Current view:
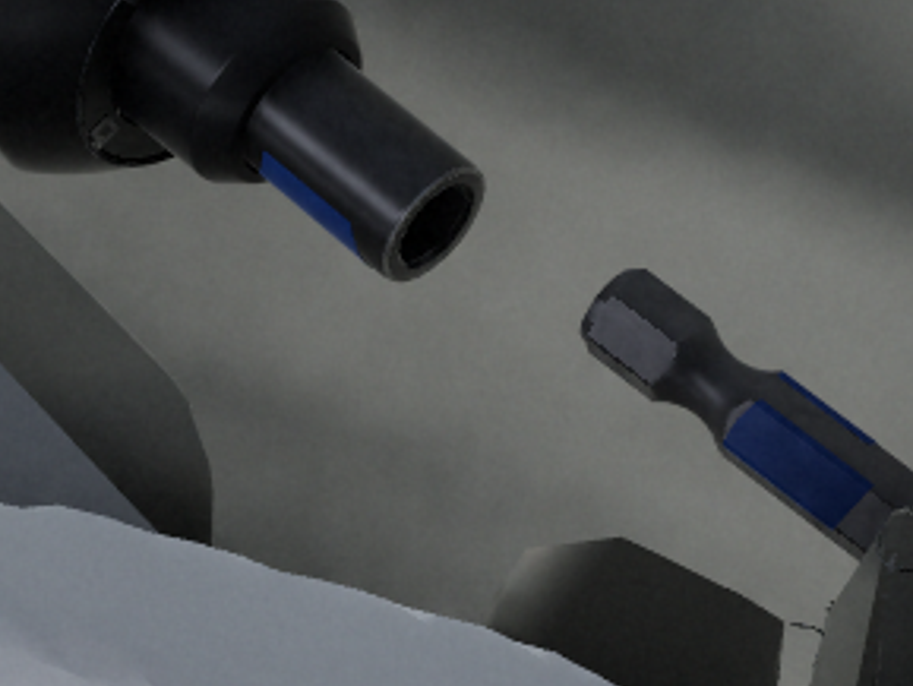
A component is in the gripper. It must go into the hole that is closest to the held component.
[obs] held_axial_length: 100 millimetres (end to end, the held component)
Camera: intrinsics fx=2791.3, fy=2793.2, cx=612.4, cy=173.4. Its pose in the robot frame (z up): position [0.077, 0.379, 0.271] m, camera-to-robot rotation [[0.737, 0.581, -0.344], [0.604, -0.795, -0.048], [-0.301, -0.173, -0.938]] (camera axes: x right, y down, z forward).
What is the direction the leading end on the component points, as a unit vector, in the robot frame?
[-1.00, -0.02, 0.07]
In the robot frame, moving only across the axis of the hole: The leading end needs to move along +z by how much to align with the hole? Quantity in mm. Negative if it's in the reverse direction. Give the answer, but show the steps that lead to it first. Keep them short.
Move down in the image ≈ 3.4 mm, along [0.00, -0.99, 0.10]
Move farther from the camera ≈ 3.2 mm, along [0.04, -0.10, -0.99]
z: 3.4 × 0.1 + 3.2 × -0.99 = -2.8 mm
So: -2.8
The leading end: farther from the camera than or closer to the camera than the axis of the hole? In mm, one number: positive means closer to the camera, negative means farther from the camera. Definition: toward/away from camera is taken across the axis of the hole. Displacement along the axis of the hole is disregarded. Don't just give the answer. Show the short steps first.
Leading end at [604, 301], hole at [436, 226]
Gap along the axis ≈ 14.7 mm
Pushed straight in, it lands at [452, 176]
Its miss has a component of 19.0 px closer to the camera
Scale that way ≈ 6.0 px/mm
Offset = 19.0 / 6.0 = 3.2 mm
So: +3.2
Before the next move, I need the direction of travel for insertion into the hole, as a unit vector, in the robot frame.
[-1.00, 0.00, -0.04]
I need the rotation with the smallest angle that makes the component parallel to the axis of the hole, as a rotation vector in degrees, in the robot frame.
[0, -6, -1]
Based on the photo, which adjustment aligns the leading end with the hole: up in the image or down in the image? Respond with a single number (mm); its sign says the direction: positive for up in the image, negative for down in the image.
-3.4
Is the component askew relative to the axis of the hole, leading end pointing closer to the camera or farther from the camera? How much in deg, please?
Closer, 6 degrees
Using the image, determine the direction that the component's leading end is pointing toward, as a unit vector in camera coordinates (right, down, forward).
[-0.77, -0.57, 0.28]
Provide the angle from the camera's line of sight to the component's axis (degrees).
75 degrees
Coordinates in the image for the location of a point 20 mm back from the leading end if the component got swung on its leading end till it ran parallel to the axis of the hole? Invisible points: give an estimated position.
[826, 482]
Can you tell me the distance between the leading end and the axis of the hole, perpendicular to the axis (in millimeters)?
4.6 mm
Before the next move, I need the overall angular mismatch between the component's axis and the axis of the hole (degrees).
6 degrees
